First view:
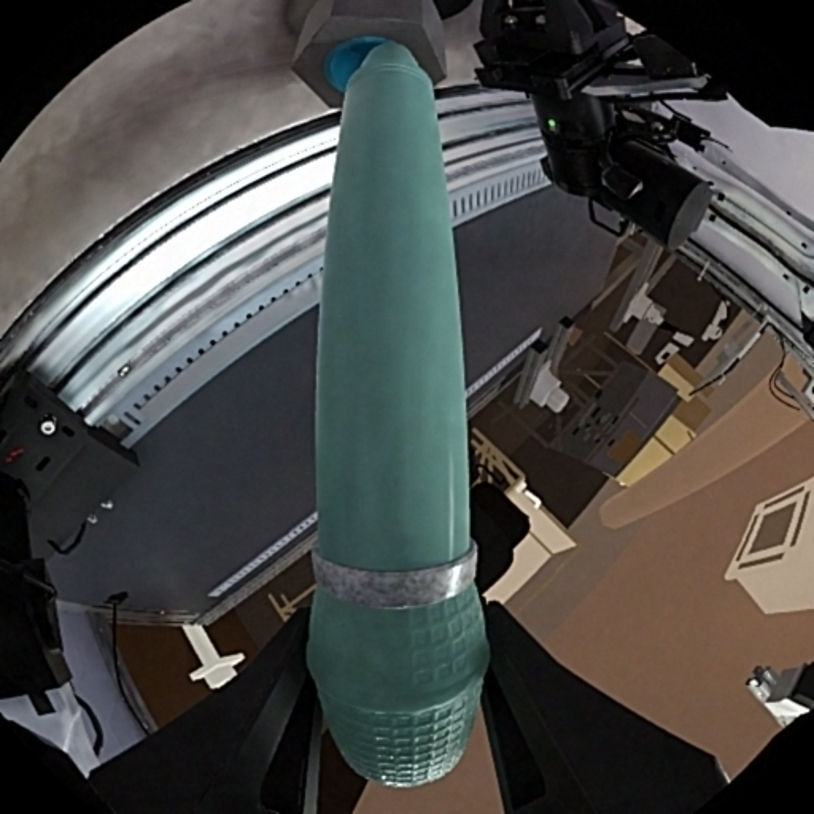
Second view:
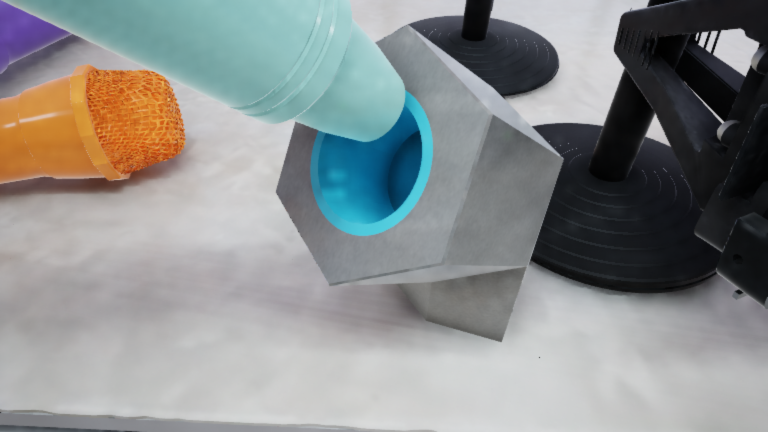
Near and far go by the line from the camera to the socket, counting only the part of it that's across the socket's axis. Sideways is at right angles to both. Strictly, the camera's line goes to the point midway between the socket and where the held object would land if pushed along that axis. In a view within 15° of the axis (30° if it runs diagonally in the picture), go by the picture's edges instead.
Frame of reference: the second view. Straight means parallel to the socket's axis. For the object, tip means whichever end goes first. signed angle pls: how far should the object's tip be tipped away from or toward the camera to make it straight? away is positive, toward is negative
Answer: +5°

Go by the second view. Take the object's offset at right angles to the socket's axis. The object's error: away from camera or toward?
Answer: Toward the camera.

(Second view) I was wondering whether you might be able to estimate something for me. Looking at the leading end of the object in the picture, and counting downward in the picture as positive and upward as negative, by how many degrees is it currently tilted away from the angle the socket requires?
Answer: +7°

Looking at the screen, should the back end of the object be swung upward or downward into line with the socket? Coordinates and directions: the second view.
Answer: downward

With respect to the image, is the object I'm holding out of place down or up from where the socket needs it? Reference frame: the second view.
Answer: up

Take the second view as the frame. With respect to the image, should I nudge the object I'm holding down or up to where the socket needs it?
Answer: down

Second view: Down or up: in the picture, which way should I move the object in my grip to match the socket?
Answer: down
